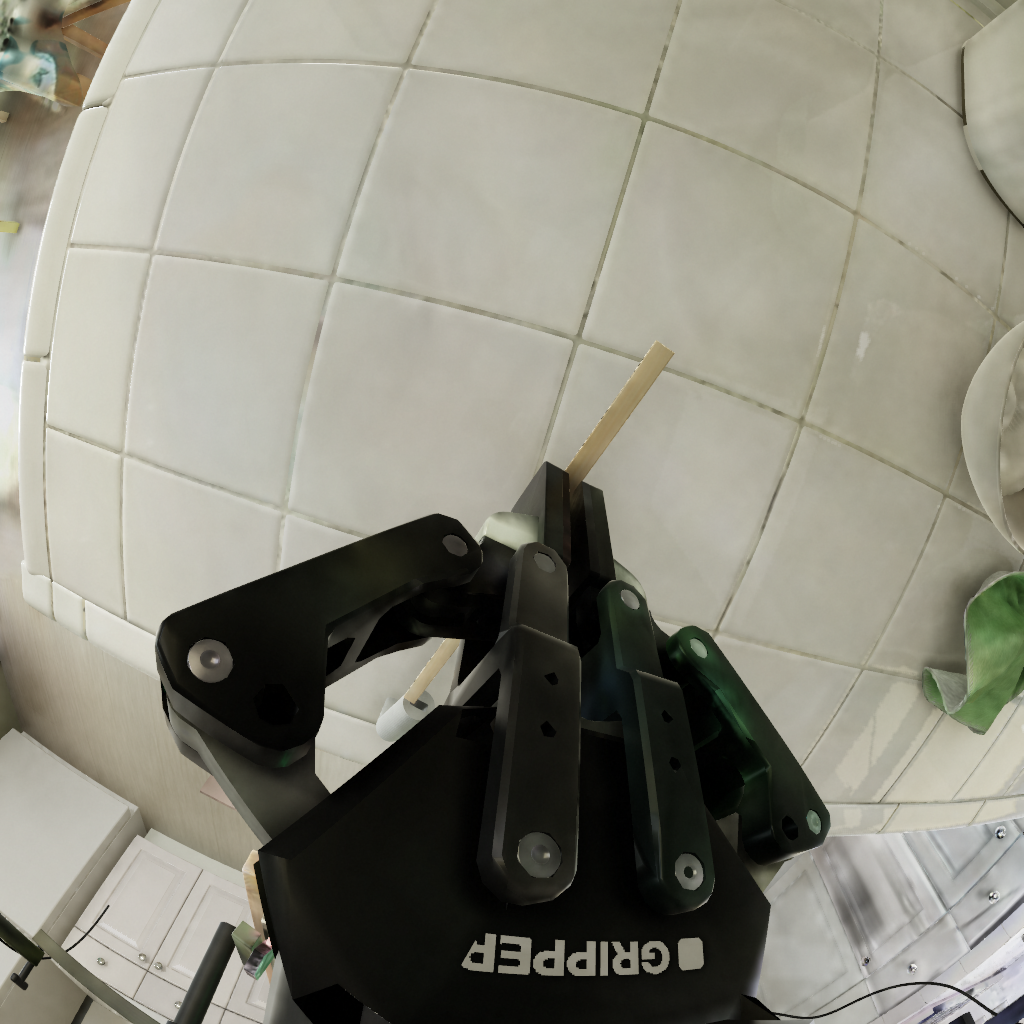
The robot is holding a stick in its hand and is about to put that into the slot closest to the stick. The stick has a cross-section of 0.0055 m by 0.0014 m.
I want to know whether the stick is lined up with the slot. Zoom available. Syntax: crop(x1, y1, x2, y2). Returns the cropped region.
crop(370, 640, 470, 740)
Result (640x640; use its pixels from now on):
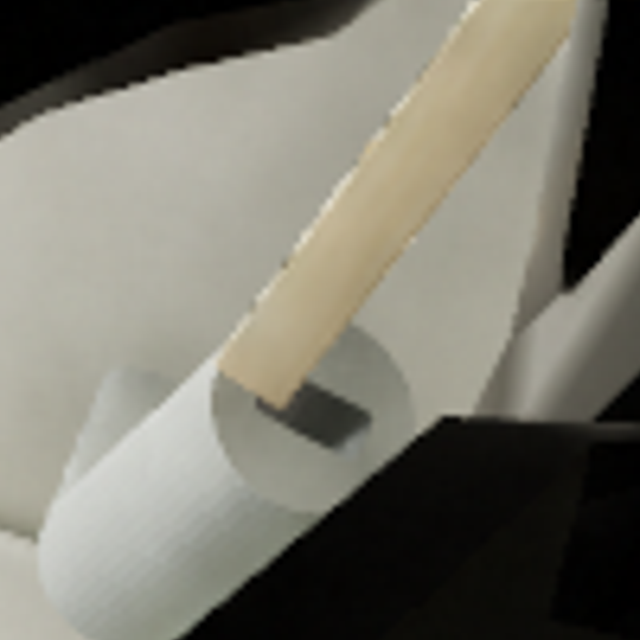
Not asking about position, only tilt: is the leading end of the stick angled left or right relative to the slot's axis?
Left
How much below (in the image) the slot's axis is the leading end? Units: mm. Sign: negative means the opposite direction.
-0.2
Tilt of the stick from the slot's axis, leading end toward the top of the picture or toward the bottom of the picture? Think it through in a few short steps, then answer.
Leading end at (251, 380)
30 mm back along its center line: (417, 158)
If it were straight, that would be at (397, 249)
The difference has a component of 98.1 px toward the top of the picture
At about 15.49 px/mm, that's 98.1 / 15.49 = 6.3 mm
Its tail end leans asin(6.3 / 30) = 12° that way, so its leading end points toward the bottom of the picture
Final answer: Down
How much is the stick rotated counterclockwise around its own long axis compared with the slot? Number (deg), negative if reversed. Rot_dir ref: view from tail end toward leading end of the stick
-6
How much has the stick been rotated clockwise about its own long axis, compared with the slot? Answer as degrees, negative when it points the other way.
6
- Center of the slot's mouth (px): (314, 412)
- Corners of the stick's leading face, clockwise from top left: (220, 351), (290, 396), (281, 410), (211, 365)
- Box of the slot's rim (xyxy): [251, 360, 375, 463]
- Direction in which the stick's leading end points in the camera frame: [-0.47, 0.70, 0.53]
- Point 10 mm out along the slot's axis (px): (360, 374)
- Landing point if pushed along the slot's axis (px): (234, 395)
